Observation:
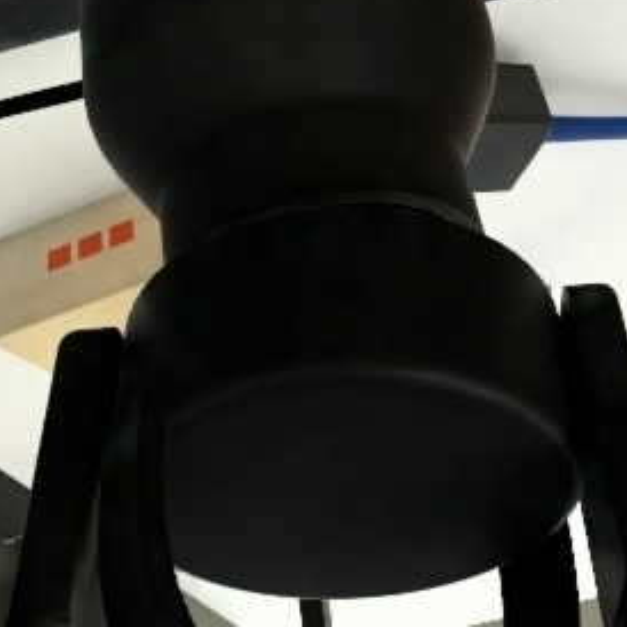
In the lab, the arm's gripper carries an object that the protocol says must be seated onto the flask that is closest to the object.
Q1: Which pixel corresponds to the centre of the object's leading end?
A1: x=343, y=345
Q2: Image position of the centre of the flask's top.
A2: x=330, y=281
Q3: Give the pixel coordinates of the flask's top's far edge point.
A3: x=341, y=347
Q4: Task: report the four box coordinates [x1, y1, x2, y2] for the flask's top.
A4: [166, 191, 486, 352]
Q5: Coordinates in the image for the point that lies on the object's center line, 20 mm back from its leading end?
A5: x=348, y=479
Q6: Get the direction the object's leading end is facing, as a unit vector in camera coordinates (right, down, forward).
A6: [-0.04, -0.70, 0.71]
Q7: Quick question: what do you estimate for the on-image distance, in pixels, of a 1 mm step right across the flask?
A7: 6.2
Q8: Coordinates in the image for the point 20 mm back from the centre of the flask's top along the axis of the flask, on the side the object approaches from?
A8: x=350, y=398
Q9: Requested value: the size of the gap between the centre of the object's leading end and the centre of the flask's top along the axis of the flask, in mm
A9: 18.0
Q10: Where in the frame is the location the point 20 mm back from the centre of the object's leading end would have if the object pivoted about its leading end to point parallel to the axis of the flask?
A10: x=368, y=487
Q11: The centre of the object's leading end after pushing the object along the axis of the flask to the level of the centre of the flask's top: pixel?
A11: x=323, y=235
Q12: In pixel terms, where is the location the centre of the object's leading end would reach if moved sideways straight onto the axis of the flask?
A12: x=348, y=386
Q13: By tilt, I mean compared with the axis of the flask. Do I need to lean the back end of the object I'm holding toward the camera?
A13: No.
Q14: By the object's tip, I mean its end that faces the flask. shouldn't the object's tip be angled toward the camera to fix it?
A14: yes
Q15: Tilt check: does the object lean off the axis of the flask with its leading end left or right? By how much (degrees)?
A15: 7° right
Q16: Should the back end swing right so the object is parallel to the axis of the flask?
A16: yes
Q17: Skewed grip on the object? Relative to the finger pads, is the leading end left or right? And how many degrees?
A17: 0°
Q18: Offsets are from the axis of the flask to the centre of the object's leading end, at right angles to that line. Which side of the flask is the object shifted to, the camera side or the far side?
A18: The camera side, 15.1 mm.
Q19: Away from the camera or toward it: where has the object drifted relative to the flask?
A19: Toward it
